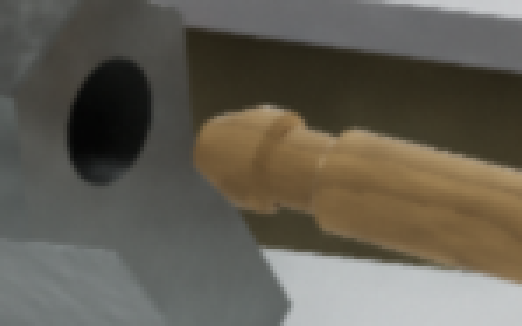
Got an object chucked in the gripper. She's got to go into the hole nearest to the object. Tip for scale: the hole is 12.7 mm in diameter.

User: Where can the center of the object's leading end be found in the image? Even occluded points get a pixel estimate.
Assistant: (210, 144)
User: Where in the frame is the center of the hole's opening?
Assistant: (110, 121)
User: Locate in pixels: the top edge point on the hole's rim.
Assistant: (125, 58)
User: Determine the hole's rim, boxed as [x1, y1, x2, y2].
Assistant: [67, 57, 151, 185]
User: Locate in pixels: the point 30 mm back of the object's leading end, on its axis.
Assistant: (488, 219)
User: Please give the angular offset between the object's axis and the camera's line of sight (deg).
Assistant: 60°
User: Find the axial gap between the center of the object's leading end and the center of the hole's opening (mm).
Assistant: 11.0 mm
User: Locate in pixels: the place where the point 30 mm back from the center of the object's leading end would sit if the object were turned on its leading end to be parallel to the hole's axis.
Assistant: (488, 191)
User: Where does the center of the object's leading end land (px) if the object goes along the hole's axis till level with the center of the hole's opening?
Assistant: (115, 128)
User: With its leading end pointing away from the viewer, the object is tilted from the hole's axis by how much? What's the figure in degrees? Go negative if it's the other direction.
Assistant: -3
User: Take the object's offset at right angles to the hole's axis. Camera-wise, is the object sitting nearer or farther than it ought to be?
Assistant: farther
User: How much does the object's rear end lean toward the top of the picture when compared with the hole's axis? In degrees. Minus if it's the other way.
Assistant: -5
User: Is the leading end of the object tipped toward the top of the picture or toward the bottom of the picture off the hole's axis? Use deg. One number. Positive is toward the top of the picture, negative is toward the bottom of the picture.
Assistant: 5
